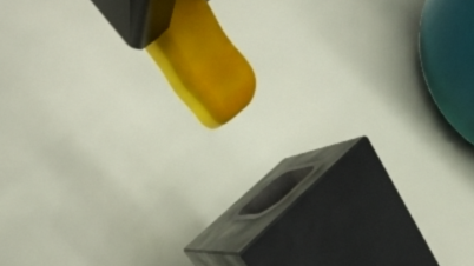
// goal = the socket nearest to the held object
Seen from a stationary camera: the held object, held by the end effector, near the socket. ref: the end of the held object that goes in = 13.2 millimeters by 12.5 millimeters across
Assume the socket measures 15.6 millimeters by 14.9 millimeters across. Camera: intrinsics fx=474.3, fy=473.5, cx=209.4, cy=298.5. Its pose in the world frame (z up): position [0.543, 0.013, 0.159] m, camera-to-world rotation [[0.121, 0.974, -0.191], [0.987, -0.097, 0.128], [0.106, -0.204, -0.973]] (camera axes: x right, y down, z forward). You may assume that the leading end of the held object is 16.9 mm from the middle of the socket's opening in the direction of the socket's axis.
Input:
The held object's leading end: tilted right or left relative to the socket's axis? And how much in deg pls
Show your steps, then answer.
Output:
Leading end at (234, 117)
20 mm back along its center line: (175, 22)
If it were straight, that would be at (173, 24)
The difference has a component of 3.8 px right
At about 5.62 px/mm, that's 3.8 / 5.62 = 0.7 mm
Its back end leans asin(0.7 / 20) = 2° that way, so its leading end points left
Final answer: Left, 2°
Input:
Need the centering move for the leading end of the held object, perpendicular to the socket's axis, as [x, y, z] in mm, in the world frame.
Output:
[1.2, -1.4, 0.2]
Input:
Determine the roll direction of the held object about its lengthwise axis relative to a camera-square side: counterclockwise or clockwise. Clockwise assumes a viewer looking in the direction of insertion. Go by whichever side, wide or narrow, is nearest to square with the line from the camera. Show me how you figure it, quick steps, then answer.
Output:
Across its leading end, its midline runs from (215, 132) to (253, 103)
Square to the camera, that would run from (214, 132) to (255, 103)
So it's rolled about 20° counterclockwise
Final answer: Counterclockwise
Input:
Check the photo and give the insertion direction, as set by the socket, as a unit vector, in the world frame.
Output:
[0.72, 0.55, -0.42]
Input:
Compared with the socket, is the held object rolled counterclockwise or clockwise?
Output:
Clockwise
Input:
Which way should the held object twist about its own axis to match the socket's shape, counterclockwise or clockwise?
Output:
Counterclockwise
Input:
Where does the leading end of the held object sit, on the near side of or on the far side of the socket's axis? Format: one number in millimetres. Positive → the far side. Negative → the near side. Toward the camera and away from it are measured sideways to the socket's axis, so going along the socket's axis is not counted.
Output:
1.1
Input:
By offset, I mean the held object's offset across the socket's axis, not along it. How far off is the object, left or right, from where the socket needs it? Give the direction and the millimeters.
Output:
1.5 mm right
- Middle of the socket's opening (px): (274, 191)
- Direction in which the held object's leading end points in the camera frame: [0.56, 0.74, 0.38]
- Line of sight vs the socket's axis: 75°
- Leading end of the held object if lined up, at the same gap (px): (228, 122)
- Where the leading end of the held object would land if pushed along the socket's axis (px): (279, 186)
